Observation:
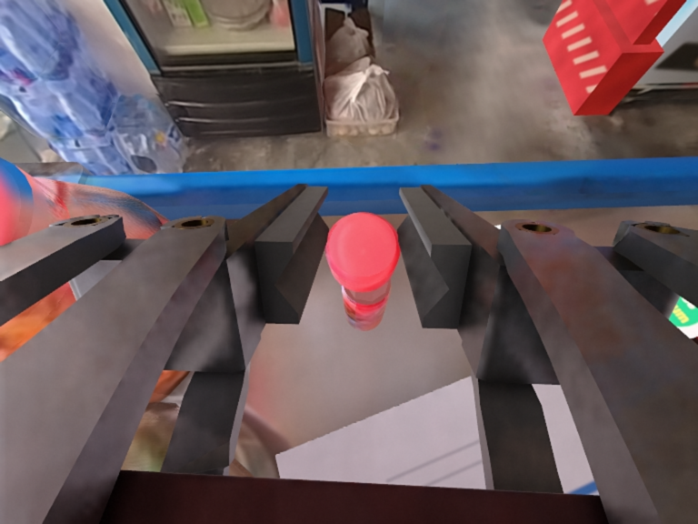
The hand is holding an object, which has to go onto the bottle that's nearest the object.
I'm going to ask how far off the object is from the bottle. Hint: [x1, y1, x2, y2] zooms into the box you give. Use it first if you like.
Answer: [290, 200, 410, 320]
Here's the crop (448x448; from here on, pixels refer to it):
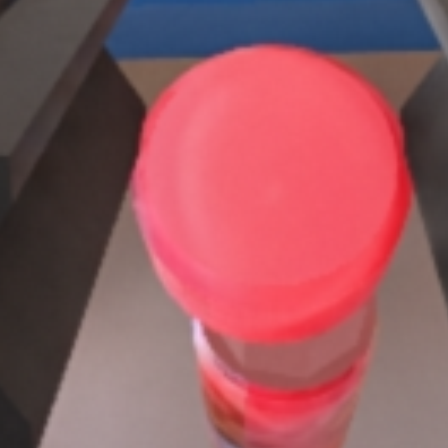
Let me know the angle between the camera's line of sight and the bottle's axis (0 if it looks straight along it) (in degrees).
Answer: 22 degrees
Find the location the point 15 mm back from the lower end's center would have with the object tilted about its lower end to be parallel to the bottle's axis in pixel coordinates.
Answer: (272, 162)
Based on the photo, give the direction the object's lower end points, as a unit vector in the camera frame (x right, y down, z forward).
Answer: [0.03, 0.28, 0.96]
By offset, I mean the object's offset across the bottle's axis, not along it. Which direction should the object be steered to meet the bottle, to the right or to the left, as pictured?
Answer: It should be steered to the right.
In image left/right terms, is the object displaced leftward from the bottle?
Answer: Yes
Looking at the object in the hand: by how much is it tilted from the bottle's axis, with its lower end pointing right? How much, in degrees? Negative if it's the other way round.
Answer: 0
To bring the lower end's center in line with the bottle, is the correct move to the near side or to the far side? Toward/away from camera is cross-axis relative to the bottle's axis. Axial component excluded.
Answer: far side
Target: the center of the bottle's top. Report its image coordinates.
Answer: (291, 258)
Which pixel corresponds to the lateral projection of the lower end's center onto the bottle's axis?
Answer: (297, 191)
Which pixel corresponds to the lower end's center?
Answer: (270, 221)
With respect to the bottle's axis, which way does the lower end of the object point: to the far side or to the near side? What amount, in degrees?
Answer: far side, 7 degrees
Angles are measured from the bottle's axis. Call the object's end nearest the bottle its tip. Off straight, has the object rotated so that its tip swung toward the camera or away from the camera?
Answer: Away from the camera
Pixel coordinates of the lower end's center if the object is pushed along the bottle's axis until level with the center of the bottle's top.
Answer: (267, 284)
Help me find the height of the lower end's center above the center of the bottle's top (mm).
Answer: 21 mm
